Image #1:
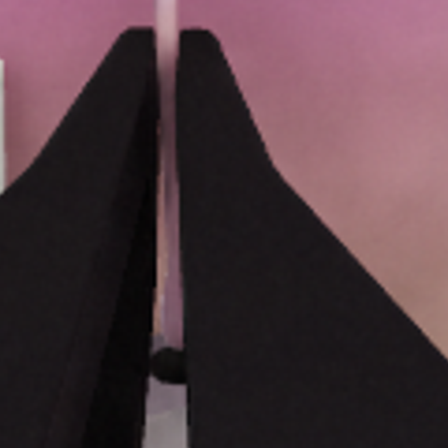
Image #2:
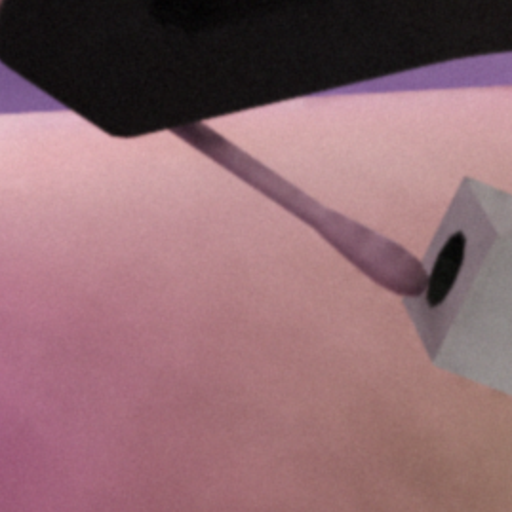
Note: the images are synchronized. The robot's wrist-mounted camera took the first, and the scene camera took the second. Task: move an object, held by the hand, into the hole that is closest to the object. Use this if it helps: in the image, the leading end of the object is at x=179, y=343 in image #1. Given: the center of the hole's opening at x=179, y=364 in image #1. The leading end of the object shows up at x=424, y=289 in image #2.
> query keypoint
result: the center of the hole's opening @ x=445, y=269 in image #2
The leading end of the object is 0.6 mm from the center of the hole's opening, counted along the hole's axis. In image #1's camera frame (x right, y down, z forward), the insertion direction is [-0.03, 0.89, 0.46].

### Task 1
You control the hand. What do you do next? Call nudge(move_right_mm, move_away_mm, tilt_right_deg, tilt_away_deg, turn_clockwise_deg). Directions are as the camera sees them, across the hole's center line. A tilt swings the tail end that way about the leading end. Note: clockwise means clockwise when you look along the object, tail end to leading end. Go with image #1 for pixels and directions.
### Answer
nudge(-0.1, -3.1, 1, 15, 0)
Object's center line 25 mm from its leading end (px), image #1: x=173, y=196
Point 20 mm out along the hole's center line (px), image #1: x=175, y=216
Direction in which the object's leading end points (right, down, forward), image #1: [-0.04, 0.74, 0.67]
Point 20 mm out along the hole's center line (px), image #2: x=248, y=191
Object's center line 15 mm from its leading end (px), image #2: x=302, y=205
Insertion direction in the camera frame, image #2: [0.85, 0.33, 0.42]
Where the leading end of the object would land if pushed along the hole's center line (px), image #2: x=429, y=291
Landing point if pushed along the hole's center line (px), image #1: x=179, y=347
